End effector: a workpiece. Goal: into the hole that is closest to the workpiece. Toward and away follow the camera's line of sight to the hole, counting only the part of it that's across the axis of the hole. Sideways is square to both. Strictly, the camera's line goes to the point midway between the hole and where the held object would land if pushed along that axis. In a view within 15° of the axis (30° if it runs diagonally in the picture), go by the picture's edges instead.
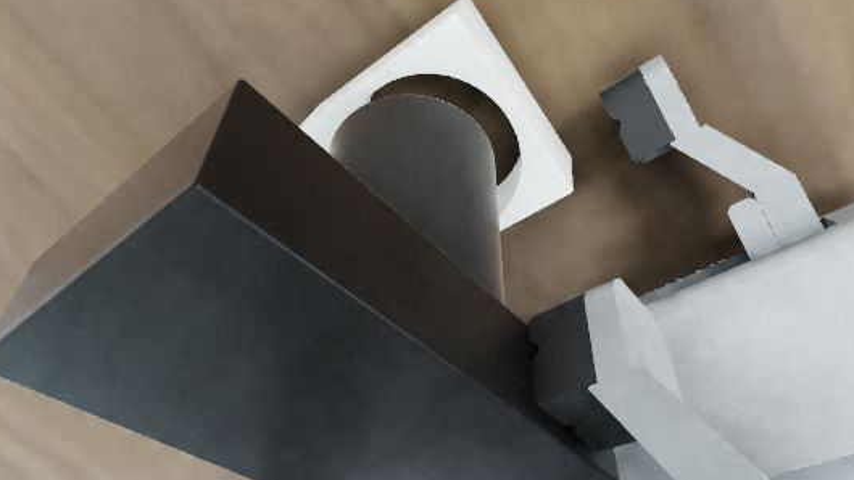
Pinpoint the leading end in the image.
(412, 165)
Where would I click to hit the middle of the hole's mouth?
(432, 162)
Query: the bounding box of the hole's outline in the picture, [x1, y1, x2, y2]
[346, 74, 520, 238]
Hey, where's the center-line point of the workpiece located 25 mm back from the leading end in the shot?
(406, 248)
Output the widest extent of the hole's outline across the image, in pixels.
177
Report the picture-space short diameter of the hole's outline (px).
160
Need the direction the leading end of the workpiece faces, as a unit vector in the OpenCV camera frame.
[0.01, -0.75, 0.66]
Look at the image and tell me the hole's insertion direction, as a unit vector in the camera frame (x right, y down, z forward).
[0.14, -0.56, 0.81]
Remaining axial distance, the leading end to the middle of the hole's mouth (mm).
9.3 mm
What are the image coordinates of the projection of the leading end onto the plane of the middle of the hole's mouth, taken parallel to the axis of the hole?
(419, 149)
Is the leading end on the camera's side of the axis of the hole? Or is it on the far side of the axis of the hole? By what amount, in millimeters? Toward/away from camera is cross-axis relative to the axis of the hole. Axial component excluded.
1.9 mm to the camera's side
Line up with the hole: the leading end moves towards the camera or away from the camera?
Away
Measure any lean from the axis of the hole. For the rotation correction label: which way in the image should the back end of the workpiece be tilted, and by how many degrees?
Left, 12°
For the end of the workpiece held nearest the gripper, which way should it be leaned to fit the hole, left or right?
left
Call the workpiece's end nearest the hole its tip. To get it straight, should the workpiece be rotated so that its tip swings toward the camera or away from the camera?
Away from the camera
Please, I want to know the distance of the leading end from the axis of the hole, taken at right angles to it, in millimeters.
4.3
